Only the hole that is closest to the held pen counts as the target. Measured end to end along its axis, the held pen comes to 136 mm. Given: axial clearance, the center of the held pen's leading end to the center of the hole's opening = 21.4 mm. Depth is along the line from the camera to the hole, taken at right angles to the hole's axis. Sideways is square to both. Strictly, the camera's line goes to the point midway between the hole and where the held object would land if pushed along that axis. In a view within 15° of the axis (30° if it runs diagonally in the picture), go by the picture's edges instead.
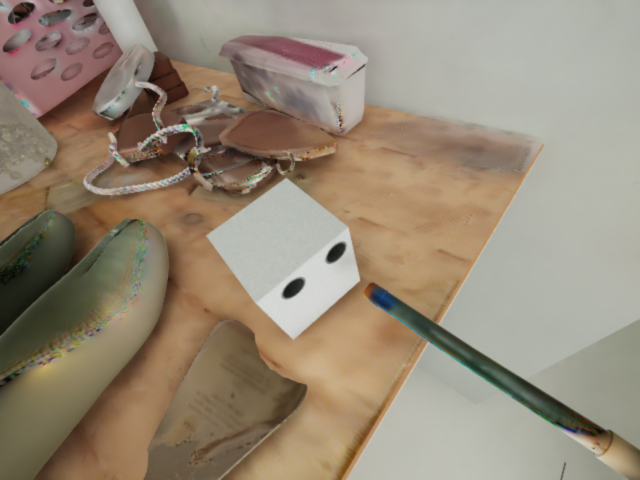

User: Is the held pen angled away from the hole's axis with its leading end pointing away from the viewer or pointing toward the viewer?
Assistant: toward
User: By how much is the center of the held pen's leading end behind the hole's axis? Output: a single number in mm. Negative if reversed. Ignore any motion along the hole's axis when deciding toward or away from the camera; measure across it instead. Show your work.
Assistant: Leading end at (367, 287), hole at (336, 252)
Gap along the axis ≈ 21.4 mm
Pushed straight in, it lands at (337, 260)
Its miss has a component of 6.3 px away from the viewer
Scale that way ≈ 0.96 px/mm
Offset = 6.3 / 0.96 = 6.6 mm
Answer: 6.6
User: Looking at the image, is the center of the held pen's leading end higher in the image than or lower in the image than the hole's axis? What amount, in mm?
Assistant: lower, 2.5 mm
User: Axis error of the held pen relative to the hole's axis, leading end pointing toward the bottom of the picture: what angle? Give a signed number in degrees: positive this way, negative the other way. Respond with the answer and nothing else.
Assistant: 8
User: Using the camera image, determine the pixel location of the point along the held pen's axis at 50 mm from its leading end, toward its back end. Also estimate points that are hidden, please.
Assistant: (471, 358)
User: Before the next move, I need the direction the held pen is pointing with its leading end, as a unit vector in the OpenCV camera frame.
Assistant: [-0.73, -0.46, 0.50]
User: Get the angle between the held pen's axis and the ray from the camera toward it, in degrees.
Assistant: 72 degrees
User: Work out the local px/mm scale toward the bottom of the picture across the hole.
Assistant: 2.0
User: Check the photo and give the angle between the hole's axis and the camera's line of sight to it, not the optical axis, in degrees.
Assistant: 61 degrees
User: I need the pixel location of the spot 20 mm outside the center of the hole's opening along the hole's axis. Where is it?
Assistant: (364, 278)
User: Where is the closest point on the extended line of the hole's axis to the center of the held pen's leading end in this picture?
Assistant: (366, 280)
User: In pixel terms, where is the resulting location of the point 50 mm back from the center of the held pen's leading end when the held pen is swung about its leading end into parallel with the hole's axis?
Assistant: (460, 373)
